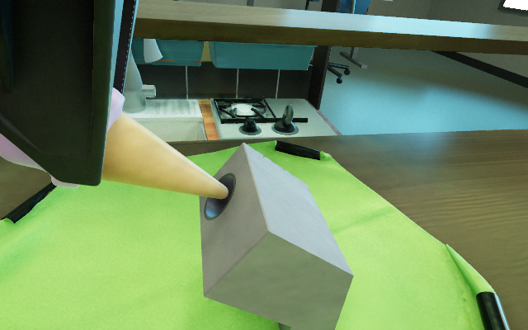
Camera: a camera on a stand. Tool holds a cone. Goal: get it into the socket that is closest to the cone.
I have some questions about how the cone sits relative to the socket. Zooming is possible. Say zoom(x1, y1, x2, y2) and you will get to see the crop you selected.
zoom(60, 50, 290, 280)
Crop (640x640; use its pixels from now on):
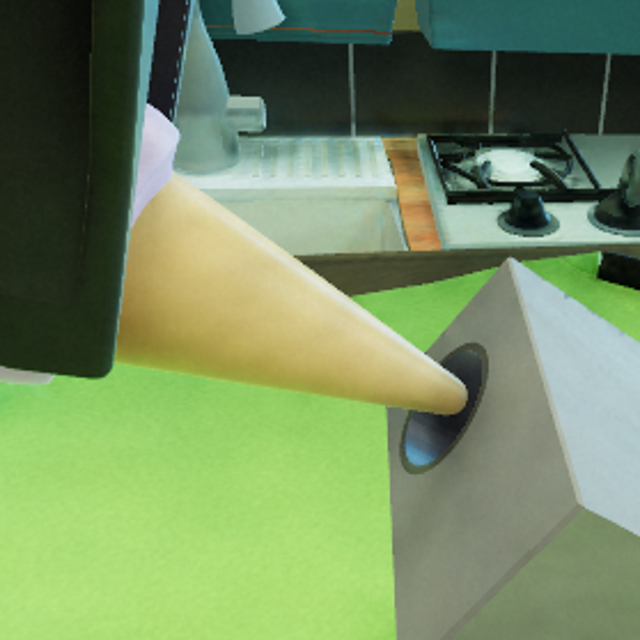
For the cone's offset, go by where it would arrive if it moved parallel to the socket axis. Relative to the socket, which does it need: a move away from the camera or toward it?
away
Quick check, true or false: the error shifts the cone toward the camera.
True
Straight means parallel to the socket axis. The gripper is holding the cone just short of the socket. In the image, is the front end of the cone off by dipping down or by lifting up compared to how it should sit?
up
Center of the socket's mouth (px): (442, 406)
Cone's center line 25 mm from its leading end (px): (327, 345)
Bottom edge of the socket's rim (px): (411, 463)
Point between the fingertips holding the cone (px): (84, 287)
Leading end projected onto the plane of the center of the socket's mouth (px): (474, 407)
